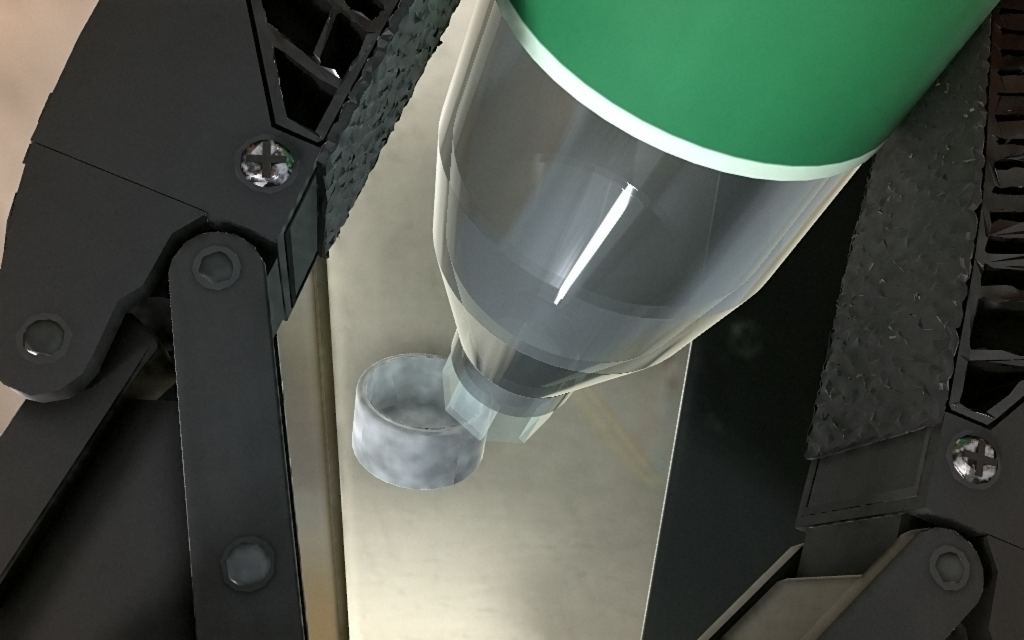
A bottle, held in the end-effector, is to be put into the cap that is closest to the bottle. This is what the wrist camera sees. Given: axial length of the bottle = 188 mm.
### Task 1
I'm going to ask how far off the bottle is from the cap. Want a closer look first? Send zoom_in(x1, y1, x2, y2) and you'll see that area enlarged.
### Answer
zoom_in(220, 0, 800, 580)
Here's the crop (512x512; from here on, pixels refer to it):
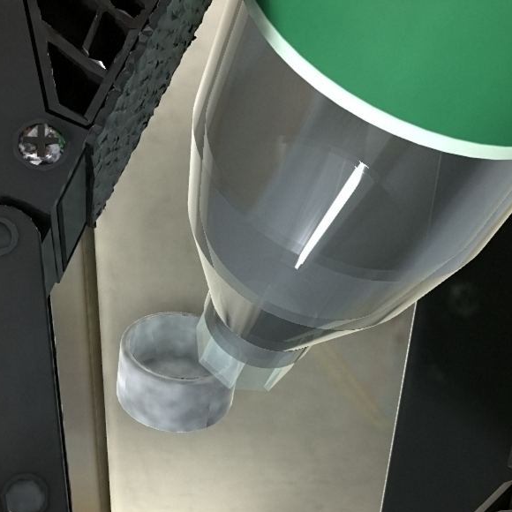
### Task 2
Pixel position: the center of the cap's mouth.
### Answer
(181, 345)
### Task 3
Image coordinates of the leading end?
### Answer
(243, 348)
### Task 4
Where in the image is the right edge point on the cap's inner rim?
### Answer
(233, 353)
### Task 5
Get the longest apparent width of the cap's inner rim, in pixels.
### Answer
105
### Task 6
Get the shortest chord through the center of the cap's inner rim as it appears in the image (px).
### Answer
63
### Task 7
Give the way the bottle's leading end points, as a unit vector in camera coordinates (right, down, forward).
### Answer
[-0.30, 0.58, 0.76]
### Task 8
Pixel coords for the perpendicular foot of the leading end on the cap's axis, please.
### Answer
(184, 322)
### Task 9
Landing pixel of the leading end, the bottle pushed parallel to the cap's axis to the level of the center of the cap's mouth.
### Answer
(239, 371)
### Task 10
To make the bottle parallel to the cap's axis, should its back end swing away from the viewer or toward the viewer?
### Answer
away
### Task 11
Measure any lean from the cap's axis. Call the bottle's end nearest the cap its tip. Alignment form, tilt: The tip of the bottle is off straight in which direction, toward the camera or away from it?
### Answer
The tip is off straight by 18.8° away from the camera.
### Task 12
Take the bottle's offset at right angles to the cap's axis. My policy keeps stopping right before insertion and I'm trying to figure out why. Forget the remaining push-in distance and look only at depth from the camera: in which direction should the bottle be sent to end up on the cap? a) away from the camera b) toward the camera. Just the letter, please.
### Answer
a
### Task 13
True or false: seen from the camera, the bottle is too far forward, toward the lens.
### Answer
True
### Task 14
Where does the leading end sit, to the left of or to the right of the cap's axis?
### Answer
right
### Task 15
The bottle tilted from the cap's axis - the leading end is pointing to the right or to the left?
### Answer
left
